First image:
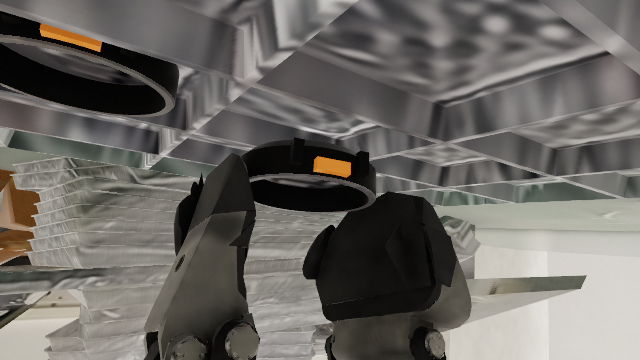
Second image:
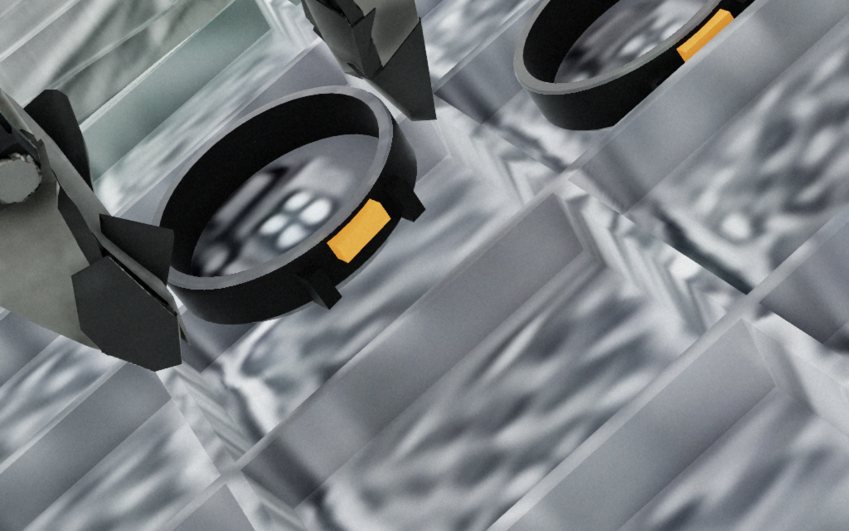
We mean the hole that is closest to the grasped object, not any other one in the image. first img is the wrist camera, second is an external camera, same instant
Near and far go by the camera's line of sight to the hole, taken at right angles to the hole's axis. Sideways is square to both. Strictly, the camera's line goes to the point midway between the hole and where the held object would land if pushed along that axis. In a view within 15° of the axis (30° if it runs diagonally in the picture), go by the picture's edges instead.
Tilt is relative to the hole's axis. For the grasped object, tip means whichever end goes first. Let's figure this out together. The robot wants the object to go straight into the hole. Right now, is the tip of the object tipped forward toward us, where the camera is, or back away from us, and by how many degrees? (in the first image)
Back away from us, 8 degrees.
